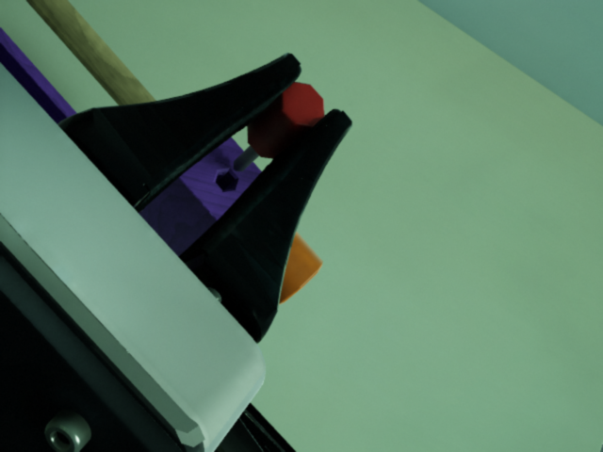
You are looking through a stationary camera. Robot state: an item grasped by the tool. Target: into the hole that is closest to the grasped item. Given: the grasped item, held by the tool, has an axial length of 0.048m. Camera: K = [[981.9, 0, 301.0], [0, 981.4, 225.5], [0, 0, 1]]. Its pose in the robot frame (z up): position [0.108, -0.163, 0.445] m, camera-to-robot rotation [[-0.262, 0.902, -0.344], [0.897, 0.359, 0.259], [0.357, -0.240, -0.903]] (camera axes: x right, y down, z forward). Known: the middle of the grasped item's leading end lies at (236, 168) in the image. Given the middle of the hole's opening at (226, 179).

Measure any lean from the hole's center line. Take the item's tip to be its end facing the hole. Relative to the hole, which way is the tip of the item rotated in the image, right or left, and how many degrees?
Left, 4 degrees
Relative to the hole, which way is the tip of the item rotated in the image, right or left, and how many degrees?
Left, 4 degrees
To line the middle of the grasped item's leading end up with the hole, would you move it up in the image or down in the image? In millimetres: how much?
down, 3 mm
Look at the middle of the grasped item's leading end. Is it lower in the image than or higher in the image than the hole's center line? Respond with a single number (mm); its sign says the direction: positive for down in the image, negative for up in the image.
-3
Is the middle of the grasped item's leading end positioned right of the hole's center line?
yes
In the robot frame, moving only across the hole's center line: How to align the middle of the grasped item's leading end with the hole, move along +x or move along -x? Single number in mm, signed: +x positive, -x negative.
4
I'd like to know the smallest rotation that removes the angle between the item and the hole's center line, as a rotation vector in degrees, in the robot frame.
[3, 5, 0]
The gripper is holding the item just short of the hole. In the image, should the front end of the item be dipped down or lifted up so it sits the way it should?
up
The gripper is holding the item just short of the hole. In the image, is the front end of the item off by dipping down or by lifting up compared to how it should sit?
down
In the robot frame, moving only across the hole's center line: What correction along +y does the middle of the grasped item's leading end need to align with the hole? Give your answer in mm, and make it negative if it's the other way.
-1
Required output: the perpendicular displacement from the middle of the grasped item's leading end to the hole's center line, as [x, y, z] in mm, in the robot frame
[4.0, -1.5, 0.0]
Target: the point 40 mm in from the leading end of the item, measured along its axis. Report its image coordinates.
(291, 115)
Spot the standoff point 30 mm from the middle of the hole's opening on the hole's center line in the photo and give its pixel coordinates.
(257, 148)
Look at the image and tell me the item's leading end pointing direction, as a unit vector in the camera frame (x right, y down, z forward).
[-0.42, 0.30, 0.85]
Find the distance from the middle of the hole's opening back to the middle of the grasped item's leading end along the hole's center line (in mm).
2 mm
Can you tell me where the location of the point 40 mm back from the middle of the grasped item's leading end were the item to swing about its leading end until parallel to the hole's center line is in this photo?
(281, 124)
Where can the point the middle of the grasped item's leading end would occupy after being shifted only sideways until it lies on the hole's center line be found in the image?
(227, 178)
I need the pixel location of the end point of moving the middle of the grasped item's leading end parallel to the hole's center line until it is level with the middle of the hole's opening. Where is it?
(234, 170)
